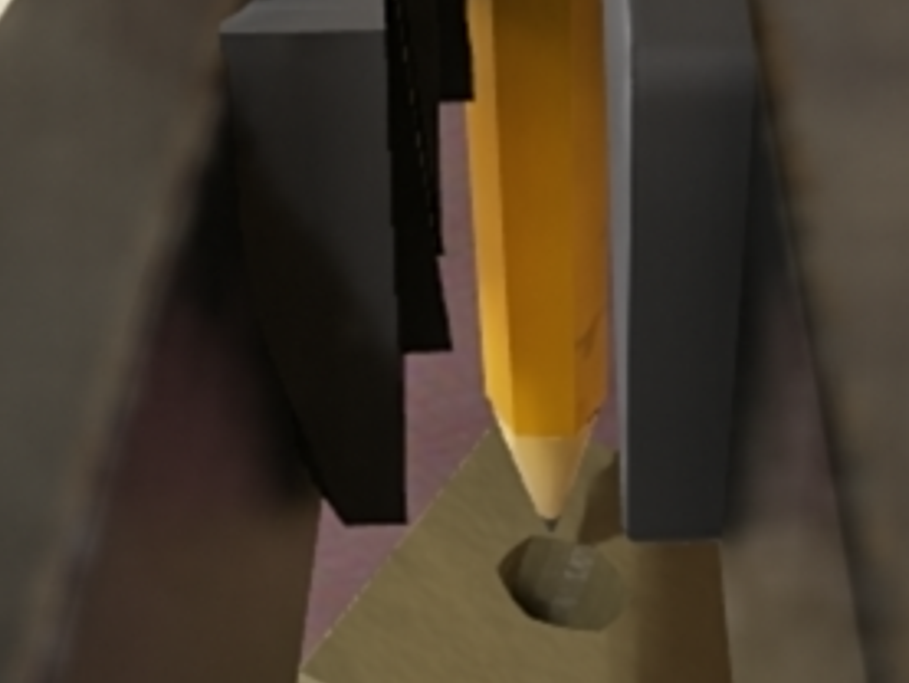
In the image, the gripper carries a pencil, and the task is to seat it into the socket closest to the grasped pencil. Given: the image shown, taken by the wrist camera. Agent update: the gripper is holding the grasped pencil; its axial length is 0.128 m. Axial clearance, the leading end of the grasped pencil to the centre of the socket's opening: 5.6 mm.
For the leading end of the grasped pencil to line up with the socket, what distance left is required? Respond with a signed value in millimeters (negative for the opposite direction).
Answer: -2.4

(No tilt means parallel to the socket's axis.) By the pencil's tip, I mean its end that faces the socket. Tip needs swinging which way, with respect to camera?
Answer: Toward the camera.

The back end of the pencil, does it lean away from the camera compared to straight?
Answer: No

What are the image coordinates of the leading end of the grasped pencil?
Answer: (551,529)

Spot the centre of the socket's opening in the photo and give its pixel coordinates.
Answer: (564,582)

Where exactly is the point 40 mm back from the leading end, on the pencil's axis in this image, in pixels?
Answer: (538,153)

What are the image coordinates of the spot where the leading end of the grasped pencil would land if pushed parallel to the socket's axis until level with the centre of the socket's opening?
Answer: (532,578)
